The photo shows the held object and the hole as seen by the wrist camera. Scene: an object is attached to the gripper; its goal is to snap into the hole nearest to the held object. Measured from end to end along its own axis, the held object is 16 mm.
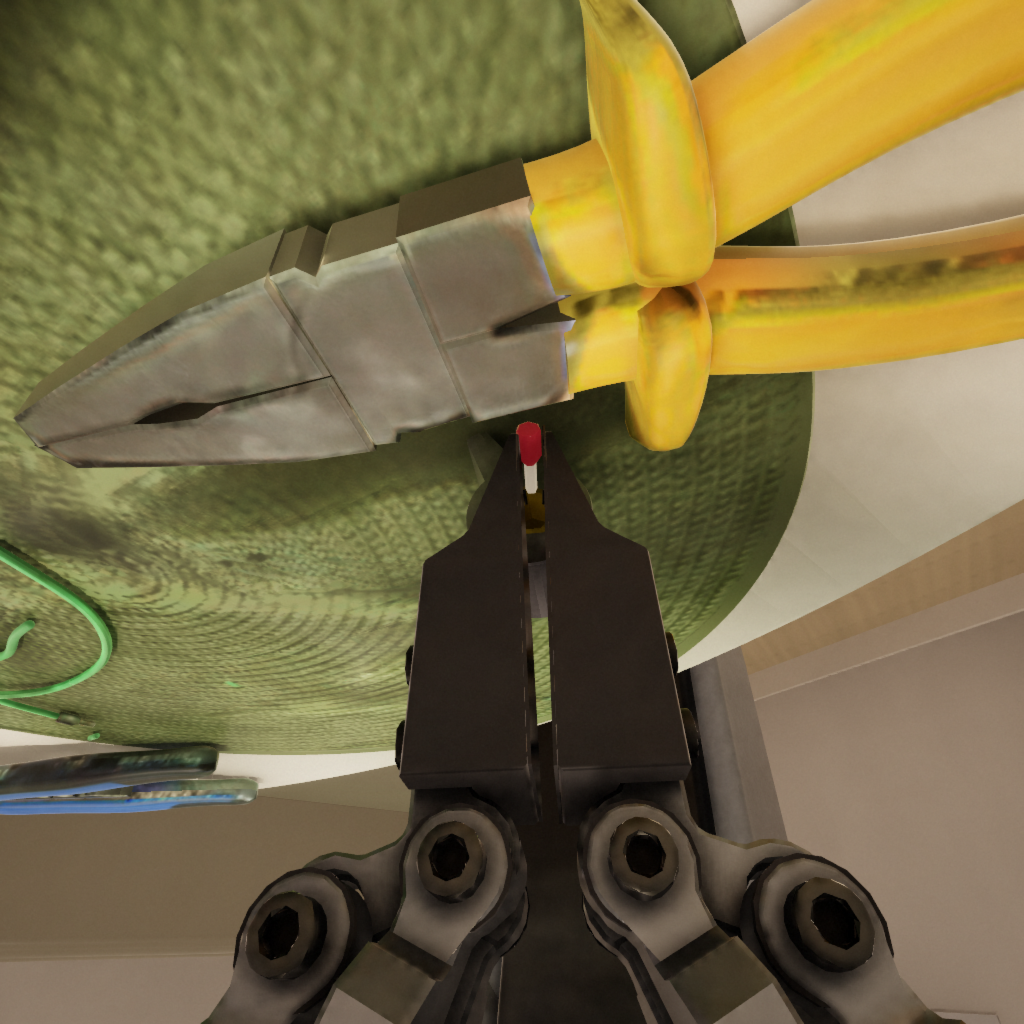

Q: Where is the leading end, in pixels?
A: (531, 490)
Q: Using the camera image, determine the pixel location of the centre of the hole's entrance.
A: (528, 509)
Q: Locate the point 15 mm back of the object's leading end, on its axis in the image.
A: (528, 431)
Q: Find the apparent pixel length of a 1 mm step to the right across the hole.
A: 5.3
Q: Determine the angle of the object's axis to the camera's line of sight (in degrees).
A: 43°
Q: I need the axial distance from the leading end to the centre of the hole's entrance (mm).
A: 1.4 mm
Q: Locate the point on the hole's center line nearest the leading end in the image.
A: (527, 505)
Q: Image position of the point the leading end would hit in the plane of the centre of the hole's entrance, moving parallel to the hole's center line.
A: (532, 495)
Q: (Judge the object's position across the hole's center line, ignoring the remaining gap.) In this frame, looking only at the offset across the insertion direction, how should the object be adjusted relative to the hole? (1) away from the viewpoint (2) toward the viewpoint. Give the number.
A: 2
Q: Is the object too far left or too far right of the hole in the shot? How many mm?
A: Right, 1.2 mm
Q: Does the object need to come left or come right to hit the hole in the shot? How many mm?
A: Left, 1.2 mm
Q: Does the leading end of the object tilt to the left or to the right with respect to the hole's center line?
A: left
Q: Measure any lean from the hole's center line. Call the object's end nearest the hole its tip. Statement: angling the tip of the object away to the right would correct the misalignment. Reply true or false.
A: true
